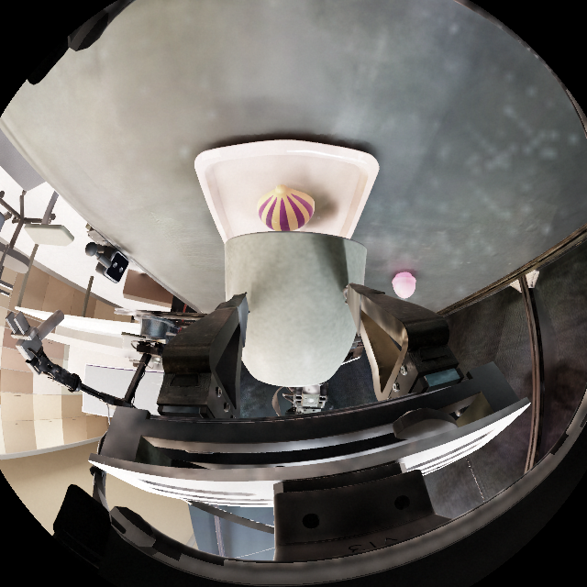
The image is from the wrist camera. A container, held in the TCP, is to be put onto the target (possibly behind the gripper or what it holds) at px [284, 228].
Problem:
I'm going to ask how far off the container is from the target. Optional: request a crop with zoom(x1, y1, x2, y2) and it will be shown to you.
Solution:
zoom(200, 170, 390, 360)
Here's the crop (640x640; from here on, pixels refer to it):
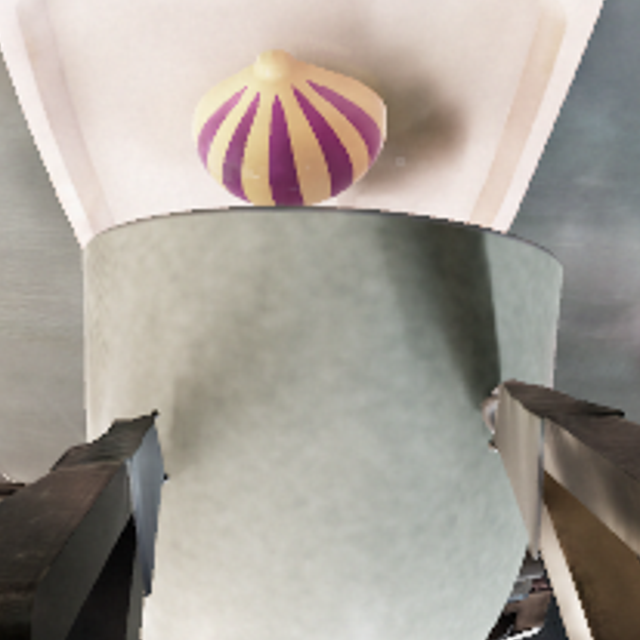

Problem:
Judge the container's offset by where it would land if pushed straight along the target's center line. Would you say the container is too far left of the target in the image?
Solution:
No

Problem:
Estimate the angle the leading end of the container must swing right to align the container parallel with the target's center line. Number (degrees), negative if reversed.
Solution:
0.1

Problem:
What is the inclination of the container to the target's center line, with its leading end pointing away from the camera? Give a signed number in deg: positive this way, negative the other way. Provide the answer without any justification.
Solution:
-18.7

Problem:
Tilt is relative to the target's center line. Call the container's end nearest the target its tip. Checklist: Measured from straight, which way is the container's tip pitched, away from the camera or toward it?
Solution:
The tip is pitched 18.7° toward the camera.
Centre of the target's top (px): (284, 195)
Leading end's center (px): (322, 263)
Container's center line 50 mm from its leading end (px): (316, 453)
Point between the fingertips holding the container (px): (322, 410)
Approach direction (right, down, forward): [0.02, -0.95, 0.32]
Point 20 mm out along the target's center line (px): (281, 257)
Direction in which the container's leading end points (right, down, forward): [0.03, -1.00, 0.00]
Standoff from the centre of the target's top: 21.5 mm
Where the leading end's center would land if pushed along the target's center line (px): (323, 196)
